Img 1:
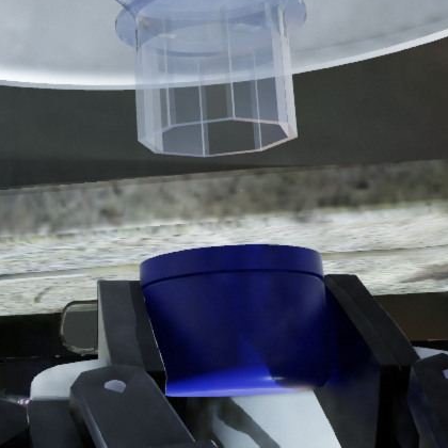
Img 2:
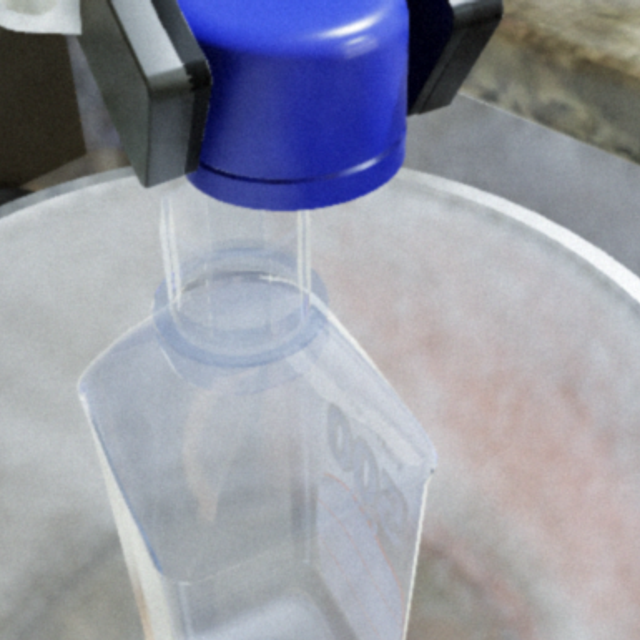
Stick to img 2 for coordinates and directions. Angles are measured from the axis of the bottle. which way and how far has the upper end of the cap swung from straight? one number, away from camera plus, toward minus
+3°
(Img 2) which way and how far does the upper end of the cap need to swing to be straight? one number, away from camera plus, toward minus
-3°
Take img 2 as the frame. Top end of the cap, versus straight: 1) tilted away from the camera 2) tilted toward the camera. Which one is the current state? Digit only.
1
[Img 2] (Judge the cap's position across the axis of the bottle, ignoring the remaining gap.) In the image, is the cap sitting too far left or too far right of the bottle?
Right
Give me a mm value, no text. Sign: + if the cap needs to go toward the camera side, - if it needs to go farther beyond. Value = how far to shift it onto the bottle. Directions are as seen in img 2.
-12.3
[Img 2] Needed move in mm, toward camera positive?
-12.3 mm
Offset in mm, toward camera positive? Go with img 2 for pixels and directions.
12.3 mm
